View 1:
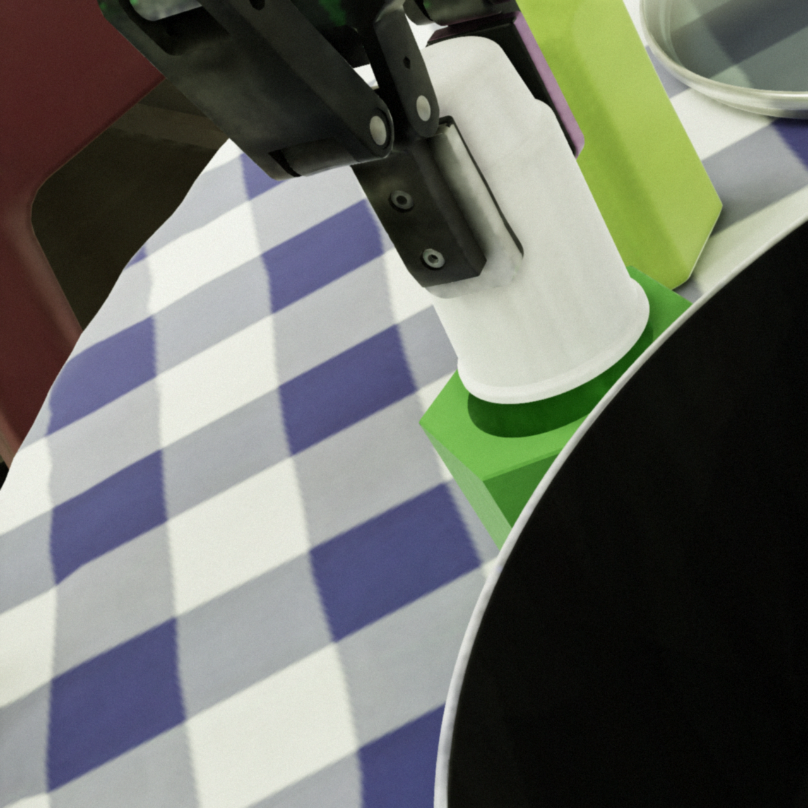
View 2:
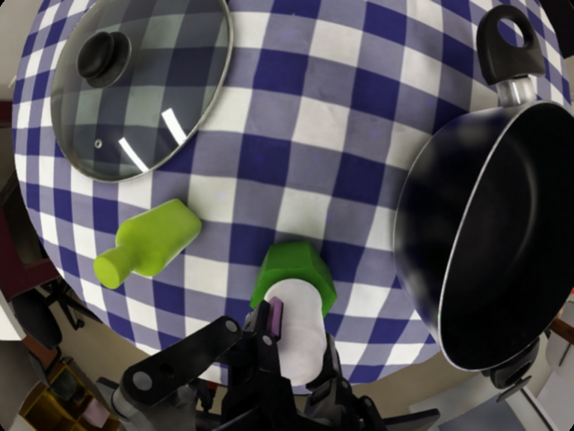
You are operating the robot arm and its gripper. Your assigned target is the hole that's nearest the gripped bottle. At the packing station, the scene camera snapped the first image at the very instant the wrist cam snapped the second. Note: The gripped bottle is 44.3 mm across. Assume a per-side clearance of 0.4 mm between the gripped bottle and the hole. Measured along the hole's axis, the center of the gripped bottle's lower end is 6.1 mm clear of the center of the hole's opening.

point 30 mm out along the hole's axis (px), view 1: (498, 262)
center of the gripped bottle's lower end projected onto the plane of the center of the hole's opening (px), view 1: (566, 361)
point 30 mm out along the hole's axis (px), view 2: (293, 326)
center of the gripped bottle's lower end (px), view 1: (554, 340)
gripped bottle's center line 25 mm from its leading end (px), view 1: (511, 248)
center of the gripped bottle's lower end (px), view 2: (292, 304)
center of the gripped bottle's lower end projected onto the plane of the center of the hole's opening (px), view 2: (292, 300)
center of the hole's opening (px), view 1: (559, 367)
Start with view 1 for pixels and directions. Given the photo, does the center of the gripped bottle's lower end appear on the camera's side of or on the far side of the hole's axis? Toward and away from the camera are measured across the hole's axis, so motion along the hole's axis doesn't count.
far side
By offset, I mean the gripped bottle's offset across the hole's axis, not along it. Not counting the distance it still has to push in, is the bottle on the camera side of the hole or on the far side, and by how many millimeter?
On the far side, 0.7 mm.
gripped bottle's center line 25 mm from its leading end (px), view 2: (292, 323)
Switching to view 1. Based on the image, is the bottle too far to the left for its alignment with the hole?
No
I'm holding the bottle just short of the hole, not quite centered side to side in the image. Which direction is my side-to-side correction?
Leftward.
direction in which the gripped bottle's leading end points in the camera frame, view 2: [0.01, -0.18, 0.98]
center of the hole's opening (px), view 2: (293, 302)
